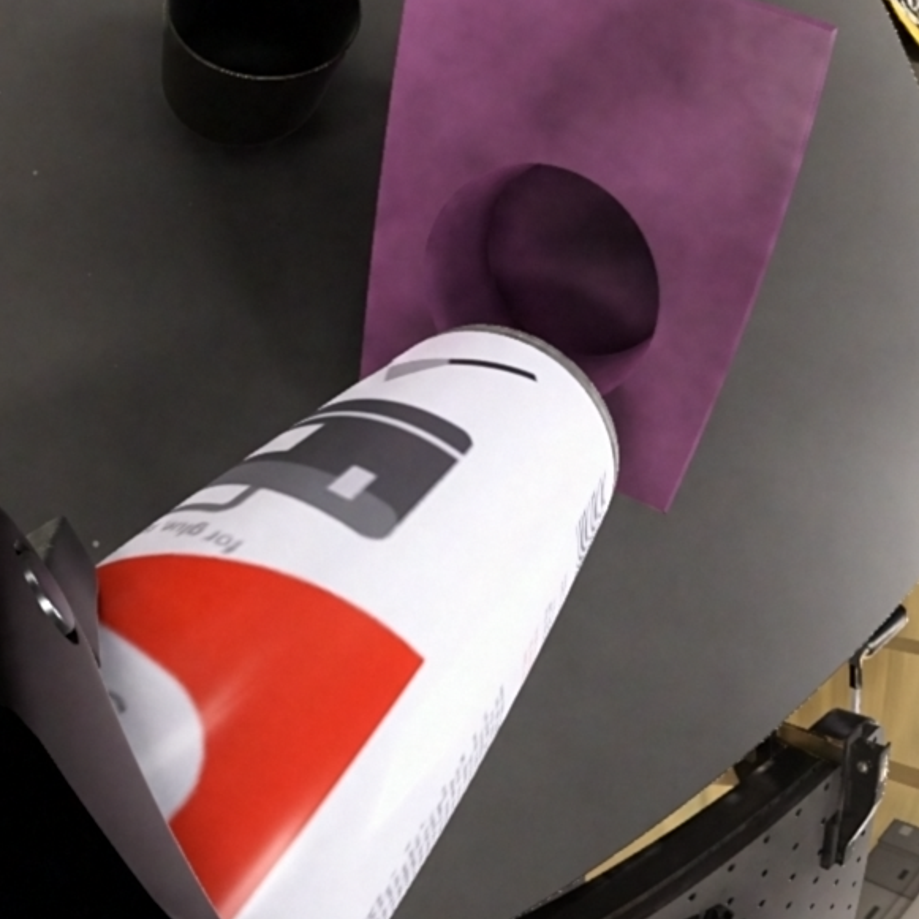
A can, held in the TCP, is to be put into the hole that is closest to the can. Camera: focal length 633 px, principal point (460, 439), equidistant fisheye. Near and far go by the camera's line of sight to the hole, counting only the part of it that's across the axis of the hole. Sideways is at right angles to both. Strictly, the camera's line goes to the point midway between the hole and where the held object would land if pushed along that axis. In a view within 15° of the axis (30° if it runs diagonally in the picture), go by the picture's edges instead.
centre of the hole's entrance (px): (533, 290)
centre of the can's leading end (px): (495, 445)
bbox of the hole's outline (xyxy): [423, 162, 659, 406]
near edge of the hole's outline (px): (622, 205)
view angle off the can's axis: 35 degrees
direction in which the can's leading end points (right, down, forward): [0.42, -0.43, 0.80]
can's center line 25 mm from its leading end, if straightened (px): (435, 509)
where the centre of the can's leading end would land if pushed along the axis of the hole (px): (529, 409)

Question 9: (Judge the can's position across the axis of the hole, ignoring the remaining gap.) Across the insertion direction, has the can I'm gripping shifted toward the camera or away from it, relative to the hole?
It has shifted away from the camera.

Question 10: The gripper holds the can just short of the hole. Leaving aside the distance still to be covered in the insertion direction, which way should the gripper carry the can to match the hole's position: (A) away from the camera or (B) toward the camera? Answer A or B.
B

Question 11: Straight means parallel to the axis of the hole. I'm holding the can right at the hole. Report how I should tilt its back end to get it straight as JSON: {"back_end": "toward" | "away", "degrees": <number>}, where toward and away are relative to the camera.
{"back_end": "away", "degrees": 4}

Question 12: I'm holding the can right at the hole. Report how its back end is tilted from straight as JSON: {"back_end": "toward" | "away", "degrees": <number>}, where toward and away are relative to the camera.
{"back_end": "toward", "degrees": 4}

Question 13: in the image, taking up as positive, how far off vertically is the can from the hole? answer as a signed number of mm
-19.0 mm

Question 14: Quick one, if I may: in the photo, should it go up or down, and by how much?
Up, 19.0 mm
